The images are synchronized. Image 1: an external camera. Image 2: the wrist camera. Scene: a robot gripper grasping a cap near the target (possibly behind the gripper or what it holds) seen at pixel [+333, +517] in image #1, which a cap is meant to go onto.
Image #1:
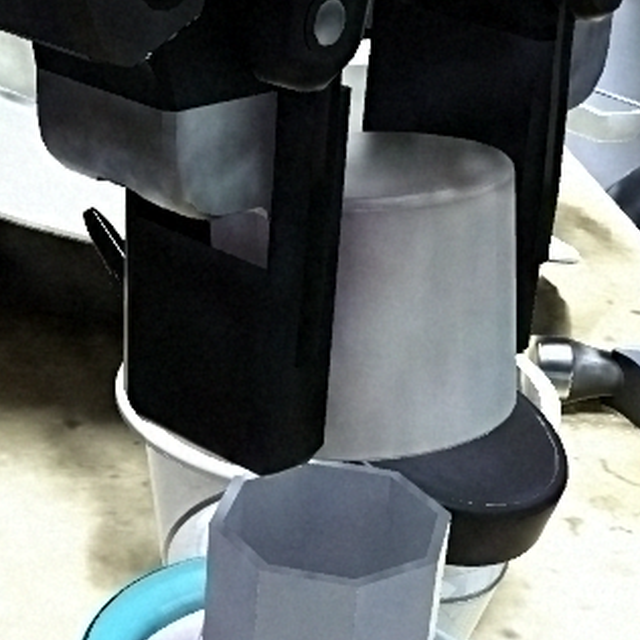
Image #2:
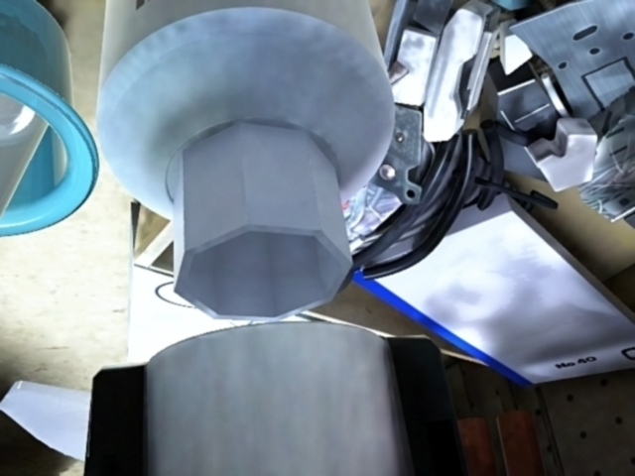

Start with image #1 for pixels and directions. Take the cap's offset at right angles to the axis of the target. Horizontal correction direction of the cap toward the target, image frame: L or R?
L
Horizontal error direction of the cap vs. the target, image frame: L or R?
R
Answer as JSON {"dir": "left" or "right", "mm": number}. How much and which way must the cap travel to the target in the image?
{"dir": "left", "mm": 1.9}
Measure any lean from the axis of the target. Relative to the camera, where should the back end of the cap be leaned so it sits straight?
Toward the camera
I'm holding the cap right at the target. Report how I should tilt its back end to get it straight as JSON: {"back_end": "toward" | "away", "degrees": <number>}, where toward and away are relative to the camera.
{"back_end": "toward", "degrees": 6}
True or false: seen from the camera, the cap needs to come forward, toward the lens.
False
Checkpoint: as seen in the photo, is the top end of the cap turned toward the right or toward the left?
left
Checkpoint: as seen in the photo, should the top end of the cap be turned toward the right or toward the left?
right
